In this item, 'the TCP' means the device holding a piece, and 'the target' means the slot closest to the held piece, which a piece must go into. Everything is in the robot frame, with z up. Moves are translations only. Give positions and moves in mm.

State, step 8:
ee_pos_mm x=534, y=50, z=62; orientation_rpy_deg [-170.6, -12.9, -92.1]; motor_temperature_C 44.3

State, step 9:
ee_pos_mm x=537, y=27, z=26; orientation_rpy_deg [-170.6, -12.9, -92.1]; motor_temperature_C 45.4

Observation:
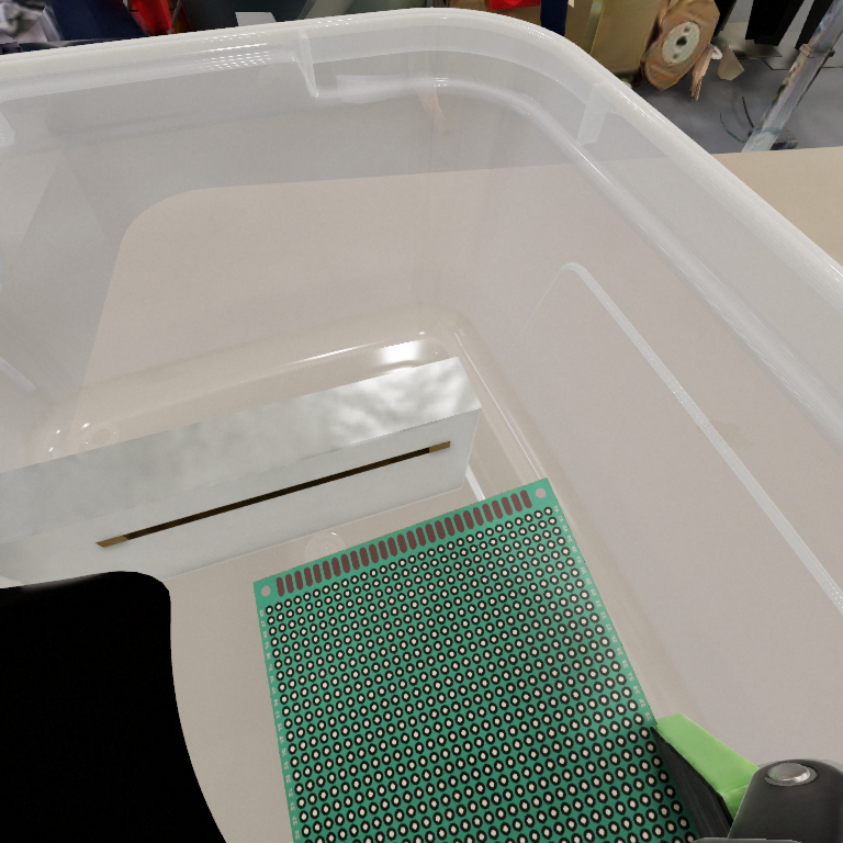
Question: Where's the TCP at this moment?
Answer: x=537, y=27, z=26

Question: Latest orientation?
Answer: [-170.6, -12.9, -92.1]
